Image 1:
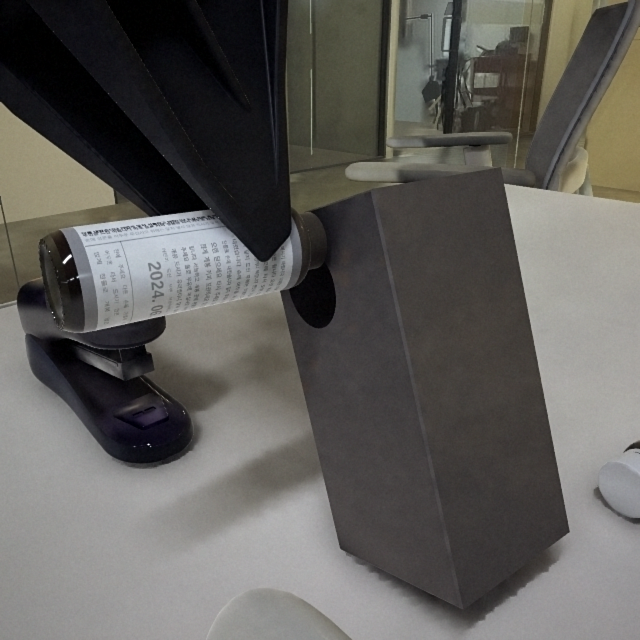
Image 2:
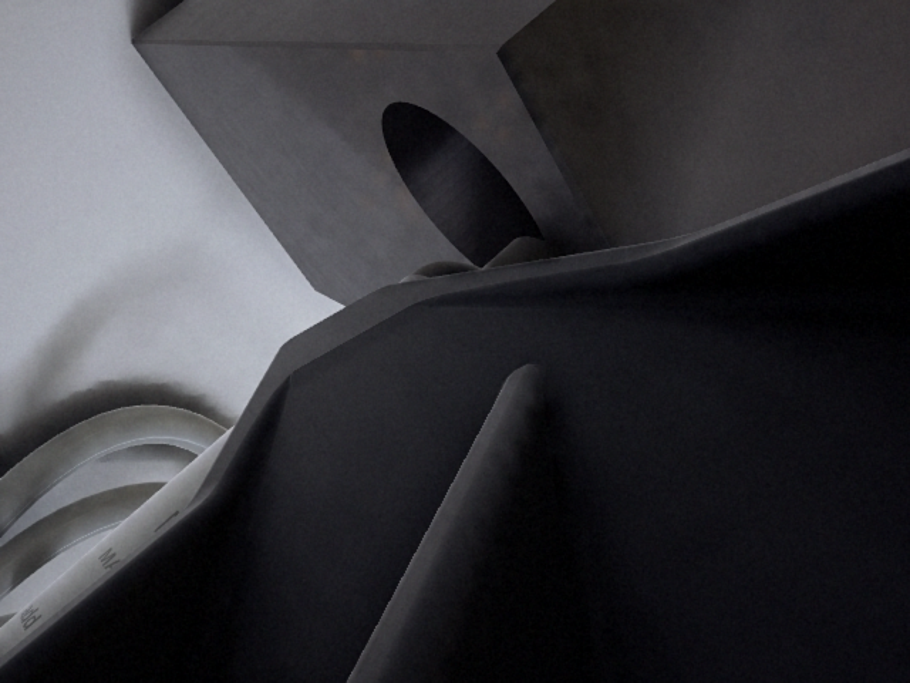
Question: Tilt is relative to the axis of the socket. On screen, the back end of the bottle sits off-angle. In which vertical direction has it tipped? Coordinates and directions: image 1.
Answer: Up
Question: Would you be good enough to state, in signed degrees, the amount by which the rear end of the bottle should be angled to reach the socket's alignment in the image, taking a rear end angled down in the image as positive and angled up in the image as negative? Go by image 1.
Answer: +2°
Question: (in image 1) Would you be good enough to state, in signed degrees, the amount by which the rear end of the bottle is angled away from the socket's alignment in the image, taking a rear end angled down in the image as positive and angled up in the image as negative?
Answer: -2°
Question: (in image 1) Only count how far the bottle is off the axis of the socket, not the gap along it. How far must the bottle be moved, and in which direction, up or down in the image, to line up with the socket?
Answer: 13.4 mm down
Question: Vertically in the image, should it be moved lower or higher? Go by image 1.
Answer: Lower
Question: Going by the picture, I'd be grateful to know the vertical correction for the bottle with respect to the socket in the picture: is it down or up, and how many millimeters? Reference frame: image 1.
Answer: Down, 13.4 mm
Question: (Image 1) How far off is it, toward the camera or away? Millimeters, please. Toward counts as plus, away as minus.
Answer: +8.8 mm
